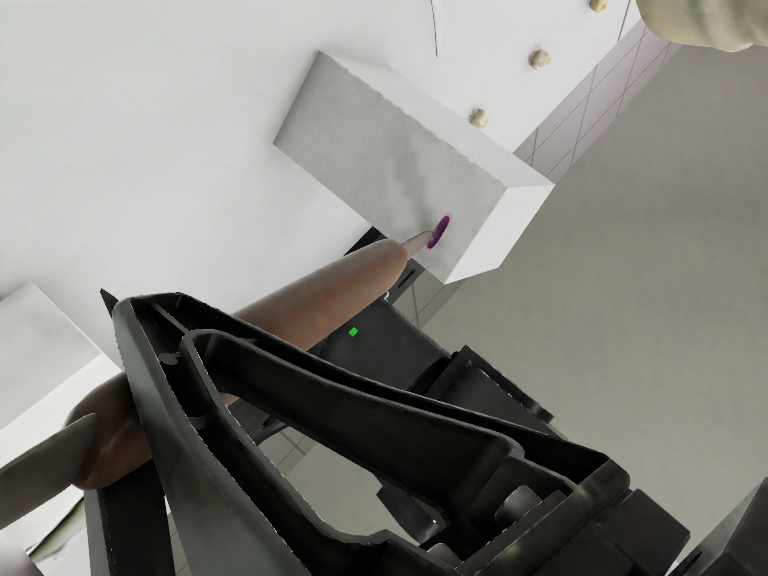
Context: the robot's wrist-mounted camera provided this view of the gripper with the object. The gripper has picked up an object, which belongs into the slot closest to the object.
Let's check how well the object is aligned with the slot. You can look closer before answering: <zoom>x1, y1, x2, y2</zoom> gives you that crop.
<zoom>350, 170, 480, 300</zoom>
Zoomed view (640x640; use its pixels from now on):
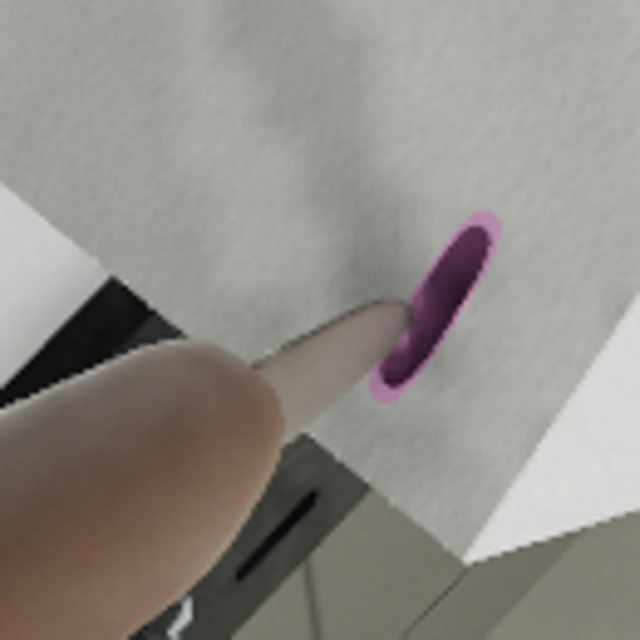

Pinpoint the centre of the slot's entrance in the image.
[434, 307]

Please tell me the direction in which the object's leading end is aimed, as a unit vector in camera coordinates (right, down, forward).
[0.35, -0.24, 0.90]

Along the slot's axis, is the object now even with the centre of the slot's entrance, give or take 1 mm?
Yes

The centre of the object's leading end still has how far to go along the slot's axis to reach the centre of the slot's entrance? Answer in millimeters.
0.1 mm

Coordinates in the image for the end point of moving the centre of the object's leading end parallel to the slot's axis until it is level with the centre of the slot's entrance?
[405, 325]

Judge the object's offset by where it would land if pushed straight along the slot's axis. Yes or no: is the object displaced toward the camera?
No

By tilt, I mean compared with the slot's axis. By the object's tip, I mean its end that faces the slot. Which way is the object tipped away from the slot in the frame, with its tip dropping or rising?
rising

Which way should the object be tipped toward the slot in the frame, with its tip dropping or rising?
dropping

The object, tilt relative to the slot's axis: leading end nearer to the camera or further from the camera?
Further

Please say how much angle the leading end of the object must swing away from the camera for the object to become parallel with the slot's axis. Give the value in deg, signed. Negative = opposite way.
-7.4

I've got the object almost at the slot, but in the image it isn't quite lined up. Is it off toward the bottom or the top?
bottom

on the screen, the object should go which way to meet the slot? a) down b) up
b
